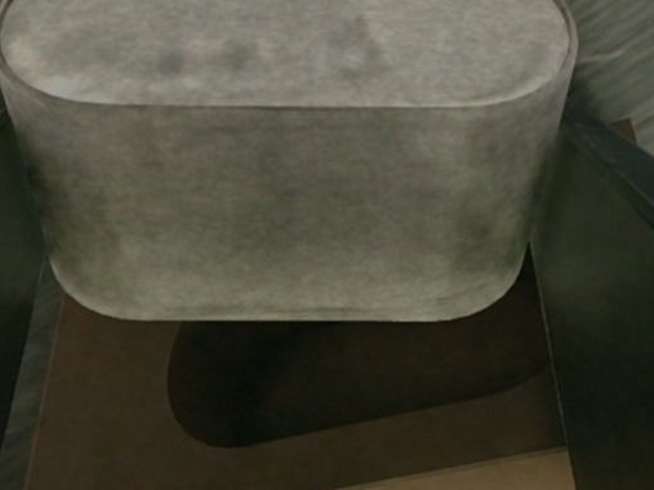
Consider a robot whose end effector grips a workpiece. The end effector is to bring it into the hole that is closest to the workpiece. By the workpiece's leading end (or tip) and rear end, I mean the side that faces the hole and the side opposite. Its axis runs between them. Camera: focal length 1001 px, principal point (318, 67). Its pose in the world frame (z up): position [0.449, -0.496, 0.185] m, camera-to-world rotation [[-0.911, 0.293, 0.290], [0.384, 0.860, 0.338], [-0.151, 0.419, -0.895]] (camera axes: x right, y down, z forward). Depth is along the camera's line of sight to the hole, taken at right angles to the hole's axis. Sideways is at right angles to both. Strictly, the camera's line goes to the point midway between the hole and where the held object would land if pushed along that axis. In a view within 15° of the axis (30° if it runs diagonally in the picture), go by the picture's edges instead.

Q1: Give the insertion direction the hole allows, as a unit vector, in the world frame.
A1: [0.00, 0.93, -0.37]

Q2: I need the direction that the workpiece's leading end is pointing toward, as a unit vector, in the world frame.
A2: [0.42, 0.86, -0.30]

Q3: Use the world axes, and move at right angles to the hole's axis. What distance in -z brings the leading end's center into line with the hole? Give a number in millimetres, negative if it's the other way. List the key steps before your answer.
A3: Move right ≈ -0.2 mm, along [-0.85, -0.20, -0.49]
Move away from the camera ≈ -1.2 mm, along [0.53, -0.32, -0.79]
z: -0.2 × -0.49 + -1.2 × -0.79 = 1.0 mm
=> -1.0

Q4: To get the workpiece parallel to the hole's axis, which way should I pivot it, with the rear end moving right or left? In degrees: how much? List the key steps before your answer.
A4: Leading end at (287, 233)
30 mm back along its center line: (286, 92)
If it were straight, that would be at (190, 113)
The difference has a component of 86.8 px right
At about 7.54 px/mm, that's 86.8 / 7.54 = 11.5 mm
Its rear end leans asin(11.5 / 30) = 23° that way, so its leading end points left
=> left, 23 deg

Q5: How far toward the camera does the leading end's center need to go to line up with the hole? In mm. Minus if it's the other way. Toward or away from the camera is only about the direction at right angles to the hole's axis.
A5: 1.2

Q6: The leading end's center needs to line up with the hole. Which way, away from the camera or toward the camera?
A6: toward
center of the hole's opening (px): (359, 323)
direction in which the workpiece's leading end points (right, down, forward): [-0.01, 0.74, 0.68]
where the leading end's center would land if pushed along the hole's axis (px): (356, 318)
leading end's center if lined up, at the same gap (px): (290, 238)
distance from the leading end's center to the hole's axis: 1.2 mm
